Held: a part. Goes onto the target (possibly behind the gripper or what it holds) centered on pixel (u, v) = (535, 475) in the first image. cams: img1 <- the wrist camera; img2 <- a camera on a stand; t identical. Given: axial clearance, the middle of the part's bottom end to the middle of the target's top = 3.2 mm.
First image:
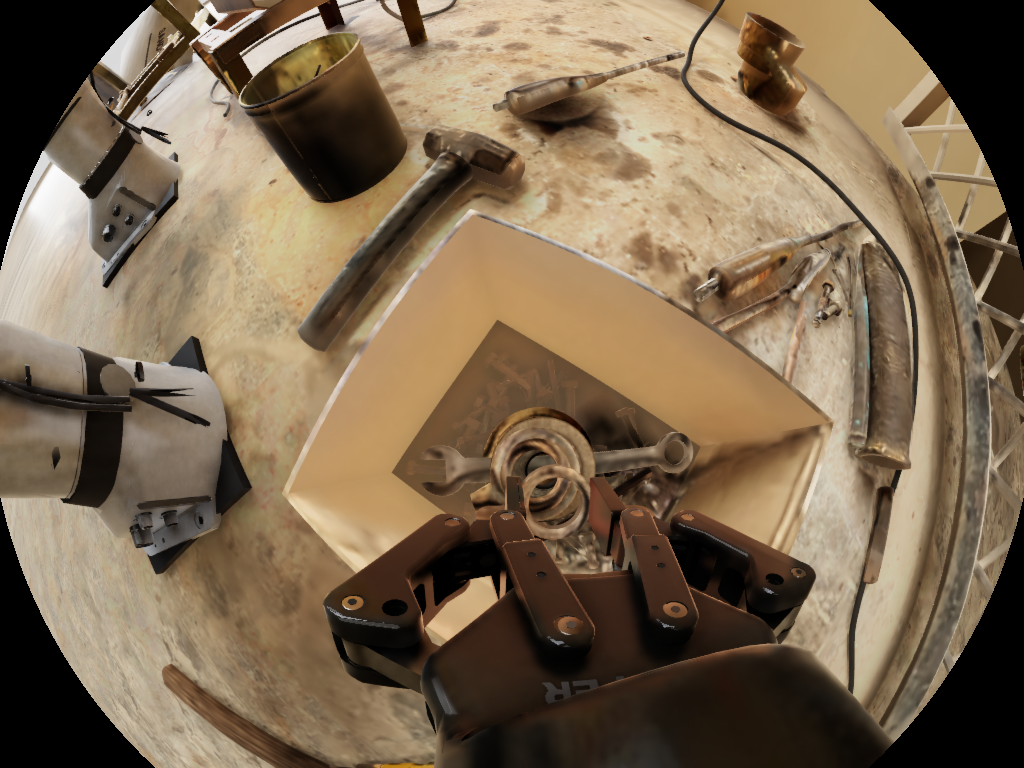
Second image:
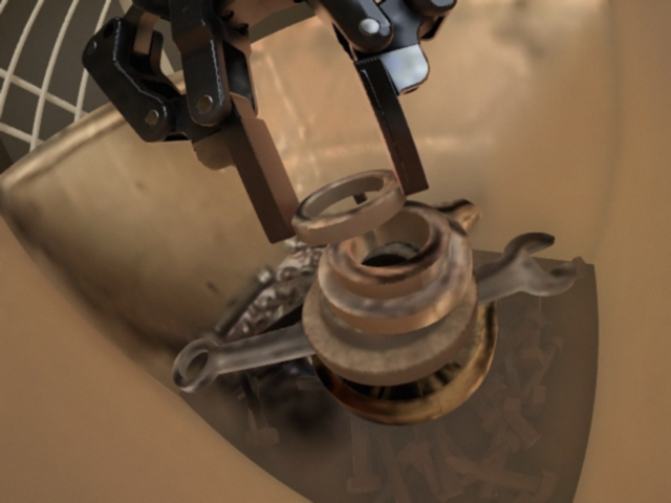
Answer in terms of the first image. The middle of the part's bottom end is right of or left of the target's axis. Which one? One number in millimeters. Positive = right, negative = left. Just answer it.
8.9
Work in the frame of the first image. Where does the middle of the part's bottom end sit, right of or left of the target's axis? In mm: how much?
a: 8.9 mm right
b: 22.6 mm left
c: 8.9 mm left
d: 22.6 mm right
a
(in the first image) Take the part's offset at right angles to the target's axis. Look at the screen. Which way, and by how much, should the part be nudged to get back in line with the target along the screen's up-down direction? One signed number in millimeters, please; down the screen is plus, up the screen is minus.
-12.2 mm
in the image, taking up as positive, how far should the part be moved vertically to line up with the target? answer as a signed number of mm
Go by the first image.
+12.2 mm
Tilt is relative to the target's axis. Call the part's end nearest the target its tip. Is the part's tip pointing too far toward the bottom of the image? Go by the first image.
No
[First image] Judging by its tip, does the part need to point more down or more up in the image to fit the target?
down
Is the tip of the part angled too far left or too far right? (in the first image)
Too far left
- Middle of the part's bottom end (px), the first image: (553, 501)
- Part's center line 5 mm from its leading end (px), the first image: (555, 503)
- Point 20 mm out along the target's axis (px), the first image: (536, 478)
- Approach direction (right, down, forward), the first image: [0.03, 0.19, 0.98]
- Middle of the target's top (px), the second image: (388, 233)
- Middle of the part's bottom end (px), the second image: (350, 210)
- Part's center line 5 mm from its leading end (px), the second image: (344, 196)
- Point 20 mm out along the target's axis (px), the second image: (369, 168)
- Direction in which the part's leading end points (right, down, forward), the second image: [0.38, 0.80, 0.47]
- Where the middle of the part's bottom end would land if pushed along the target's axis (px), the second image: (353, 219)
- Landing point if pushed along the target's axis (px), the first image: (553, 500)
